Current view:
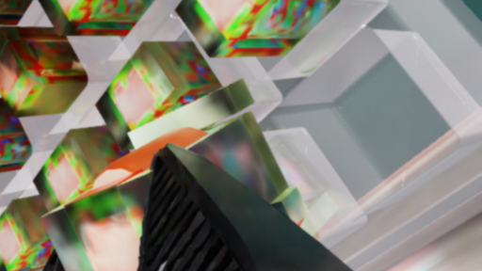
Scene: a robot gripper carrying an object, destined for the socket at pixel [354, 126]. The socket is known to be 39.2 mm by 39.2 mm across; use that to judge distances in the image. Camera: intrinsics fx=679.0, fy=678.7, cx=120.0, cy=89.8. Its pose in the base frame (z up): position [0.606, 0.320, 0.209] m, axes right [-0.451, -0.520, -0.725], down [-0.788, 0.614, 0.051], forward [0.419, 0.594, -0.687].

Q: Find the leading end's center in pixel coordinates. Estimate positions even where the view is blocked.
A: [231, 158]
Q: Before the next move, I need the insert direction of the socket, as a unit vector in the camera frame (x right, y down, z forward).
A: [0.73, -0.05, 0.69]
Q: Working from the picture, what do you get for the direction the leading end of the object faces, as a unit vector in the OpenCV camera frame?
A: [0.58, -0.24, 0.77]
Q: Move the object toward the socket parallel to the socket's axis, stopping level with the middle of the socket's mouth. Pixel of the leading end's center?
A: [299, 145]
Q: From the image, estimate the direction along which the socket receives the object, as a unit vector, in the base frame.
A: [0.00, 0.00, -1.00]
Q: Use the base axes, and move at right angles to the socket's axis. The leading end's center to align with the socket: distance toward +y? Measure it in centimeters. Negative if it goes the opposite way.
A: -1.73
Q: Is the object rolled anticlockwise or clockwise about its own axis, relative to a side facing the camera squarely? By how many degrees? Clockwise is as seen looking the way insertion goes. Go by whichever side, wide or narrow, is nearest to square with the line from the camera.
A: Clockwise, 11 degrees
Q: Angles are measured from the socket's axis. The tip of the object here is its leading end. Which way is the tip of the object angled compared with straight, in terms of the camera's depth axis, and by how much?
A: Away from the camera, 7°
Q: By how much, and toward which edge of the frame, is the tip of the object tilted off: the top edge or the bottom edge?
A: 13° toward the top edge
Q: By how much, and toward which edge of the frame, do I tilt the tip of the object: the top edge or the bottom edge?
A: 13° toward the bottom edge
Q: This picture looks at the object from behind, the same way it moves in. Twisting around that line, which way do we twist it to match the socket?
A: Counterclockwise.
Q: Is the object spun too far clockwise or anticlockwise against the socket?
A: clockwise
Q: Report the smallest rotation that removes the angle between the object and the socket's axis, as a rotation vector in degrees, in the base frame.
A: [-1, 15, 0]
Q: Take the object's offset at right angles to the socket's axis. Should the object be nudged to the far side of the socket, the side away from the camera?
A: No
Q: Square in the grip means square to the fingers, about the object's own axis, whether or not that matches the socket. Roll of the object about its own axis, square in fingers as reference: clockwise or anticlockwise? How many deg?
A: Clockwise, 15 degrees
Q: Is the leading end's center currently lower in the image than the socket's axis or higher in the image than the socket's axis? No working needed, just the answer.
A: Lower
